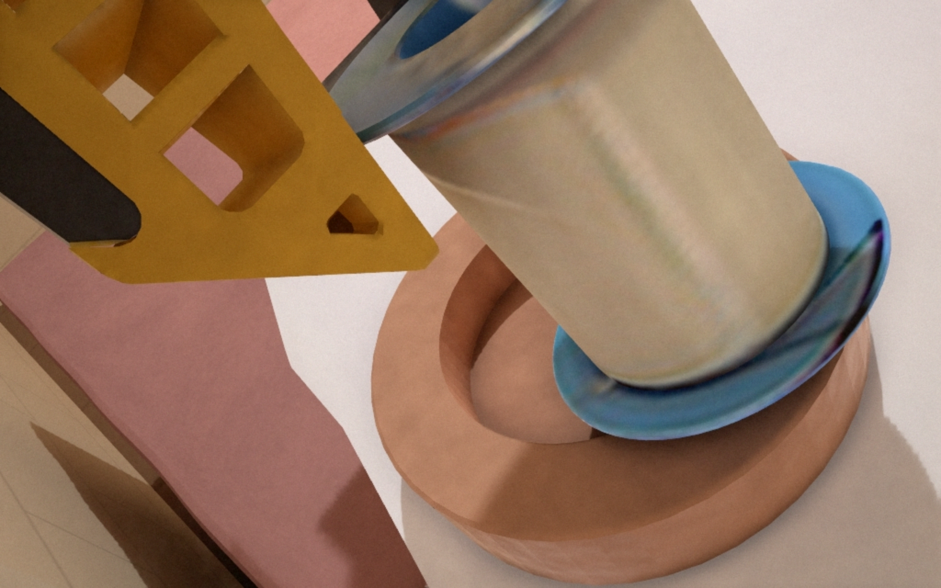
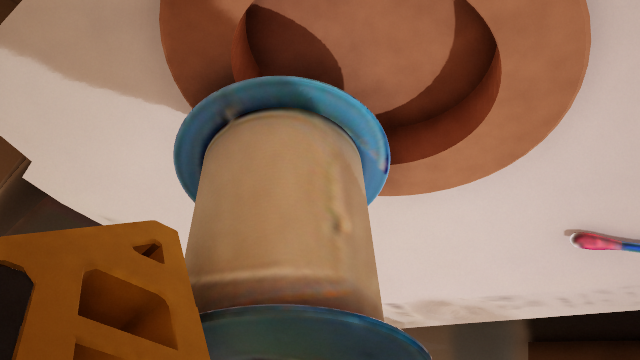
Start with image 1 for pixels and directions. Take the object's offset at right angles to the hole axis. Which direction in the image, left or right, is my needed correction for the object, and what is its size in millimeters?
Left, 18 mm
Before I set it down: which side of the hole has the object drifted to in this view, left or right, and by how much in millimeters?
Right, 18 millimeters
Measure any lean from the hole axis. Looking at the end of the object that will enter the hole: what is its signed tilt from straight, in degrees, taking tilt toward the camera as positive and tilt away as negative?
13°
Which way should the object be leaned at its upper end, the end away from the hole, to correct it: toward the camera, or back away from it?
Toward the camera
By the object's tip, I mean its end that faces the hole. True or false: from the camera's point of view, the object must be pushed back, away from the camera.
True
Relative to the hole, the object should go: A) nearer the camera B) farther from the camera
B
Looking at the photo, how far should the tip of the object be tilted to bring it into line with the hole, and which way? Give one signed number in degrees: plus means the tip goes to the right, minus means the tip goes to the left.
-9°
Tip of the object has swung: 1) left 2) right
2
